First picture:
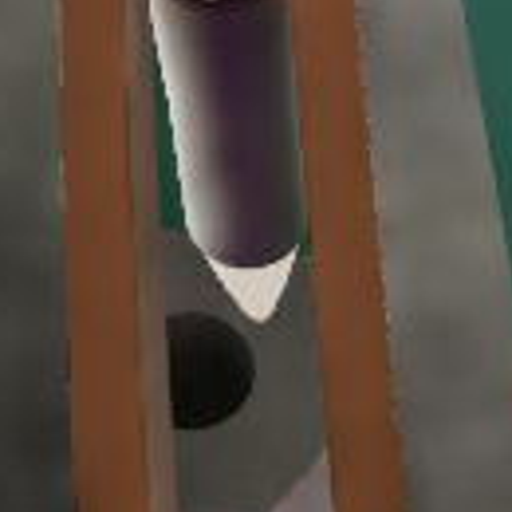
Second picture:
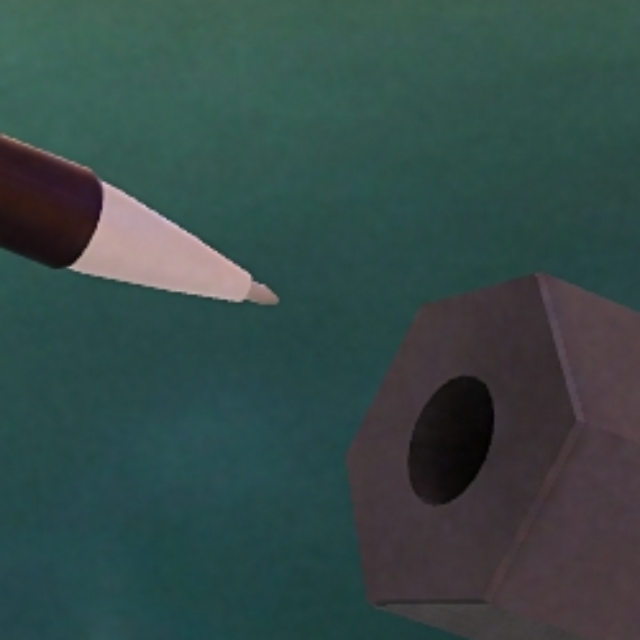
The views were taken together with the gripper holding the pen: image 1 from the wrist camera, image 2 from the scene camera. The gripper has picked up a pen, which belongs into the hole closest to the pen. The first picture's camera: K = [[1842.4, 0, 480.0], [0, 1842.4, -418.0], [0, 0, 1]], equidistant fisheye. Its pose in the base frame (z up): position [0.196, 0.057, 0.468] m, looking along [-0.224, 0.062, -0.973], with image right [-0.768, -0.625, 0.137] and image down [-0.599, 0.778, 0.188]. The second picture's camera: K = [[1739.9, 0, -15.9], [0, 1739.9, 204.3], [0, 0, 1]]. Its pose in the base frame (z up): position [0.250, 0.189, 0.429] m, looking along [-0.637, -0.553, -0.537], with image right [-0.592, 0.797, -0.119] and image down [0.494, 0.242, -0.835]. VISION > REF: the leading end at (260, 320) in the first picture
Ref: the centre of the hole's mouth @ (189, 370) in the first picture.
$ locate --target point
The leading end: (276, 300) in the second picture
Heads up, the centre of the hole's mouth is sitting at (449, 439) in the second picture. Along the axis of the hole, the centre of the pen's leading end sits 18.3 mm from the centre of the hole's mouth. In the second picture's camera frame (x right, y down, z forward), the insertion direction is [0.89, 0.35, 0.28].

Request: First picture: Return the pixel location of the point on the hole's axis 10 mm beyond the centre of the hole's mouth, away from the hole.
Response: (181, 330)
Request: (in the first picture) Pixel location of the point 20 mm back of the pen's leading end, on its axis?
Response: (248, 220)
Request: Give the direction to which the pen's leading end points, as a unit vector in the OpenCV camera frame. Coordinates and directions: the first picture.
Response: [-0.05, 0.71, 0.70]
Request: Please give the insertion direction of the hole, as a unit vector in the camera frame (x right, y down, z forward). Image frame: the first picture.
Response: [-0.06, 0.72, 0.69]
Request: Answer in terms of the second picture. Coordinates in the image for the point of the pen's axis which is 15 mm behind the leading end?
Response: (130, 243)
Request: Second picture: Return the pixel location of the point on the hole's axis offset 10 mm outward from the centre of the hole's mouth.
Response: (356, 404)
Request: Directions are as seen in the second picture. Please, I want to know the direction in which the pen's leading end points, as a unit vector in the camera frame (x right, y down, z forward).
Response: [0.89, 0.35, 0.29]
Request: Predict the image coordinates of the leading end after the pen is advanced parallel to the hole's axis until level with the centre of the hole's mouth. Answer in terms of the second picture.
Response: (445, 367)
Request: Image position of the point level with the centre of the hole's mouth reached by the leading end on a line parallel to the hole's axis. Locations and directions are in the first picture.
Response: (268, 394)
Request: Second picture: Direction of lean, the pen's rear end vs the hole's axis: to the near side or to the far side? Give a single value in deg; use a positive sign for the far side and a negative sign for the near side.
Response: -1
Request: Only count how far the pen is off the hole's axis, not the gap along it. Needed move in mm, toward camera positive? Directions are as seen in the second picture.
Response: 4.8 mm
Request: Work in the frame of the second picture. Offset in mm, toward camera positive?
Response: -4.8 mm
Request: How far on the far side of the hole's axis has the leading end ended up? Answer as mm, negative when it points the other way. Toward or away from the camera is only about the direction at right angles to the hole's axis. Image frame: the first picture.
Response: -3.5
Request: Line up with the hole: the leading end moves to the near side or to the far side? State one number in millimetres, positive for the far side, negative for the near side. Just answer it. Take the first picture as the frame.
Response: 3.5
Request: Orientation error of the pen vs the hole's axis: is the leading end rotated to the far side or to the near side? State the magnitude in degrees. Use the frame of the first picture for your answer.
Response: 0 degrees
